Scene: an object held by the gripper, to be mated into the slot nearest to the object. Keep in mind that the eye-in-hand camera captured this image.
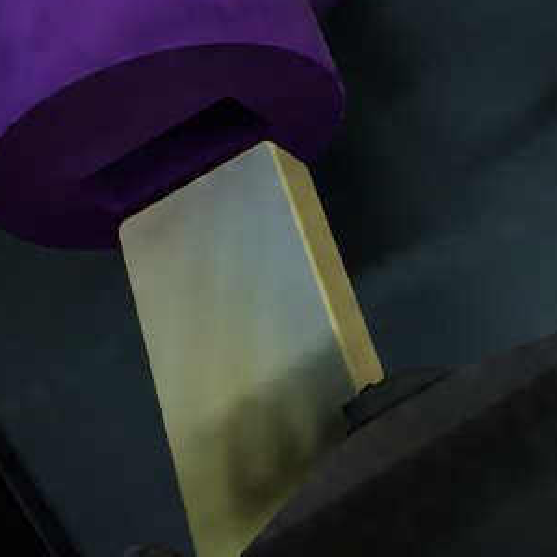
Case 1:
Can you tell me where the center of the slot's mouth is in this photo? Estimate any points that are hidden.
[169, 157]
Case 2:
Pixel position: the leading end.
[211, 191]
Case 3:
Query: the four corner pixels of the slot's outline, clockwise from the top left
[63, 189], [229, 94], [272, 125], [116, 213]
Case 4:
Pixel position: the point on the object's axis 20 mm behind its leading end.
[252, 325]
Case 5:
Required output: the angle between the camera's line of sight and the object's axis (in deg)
63
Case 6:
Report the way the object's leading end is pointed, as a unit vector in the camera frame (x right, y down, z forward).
[-0.33, -0.76, 0.56]
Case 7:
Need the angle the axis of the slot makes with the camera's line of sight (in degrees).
61
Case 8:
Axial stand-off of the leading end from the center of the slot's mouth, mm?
5 mm
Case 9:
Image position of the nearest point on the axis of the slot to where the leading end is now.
[179, 190]
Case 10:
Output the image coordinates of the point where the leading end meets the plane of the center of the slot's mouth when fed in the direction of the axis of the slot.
[201, 159]
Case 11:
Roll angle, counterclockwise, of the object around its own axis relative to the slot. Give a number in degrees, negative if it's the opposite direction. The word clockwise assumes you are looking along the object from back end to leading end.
0
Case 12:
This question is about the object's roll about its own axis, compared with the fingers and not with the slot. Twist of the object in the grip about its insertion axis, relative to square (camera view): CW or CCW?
CCW
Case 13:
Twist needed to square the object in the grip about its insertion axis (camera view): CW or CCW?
CW
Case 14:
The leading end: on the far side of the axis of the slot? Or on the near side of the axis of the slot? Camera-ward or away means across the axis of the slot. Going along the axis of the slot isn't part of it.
far side
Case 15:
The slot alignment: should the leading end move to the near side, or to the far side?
near side
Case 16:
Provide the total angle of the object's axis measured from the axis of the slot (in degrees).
0
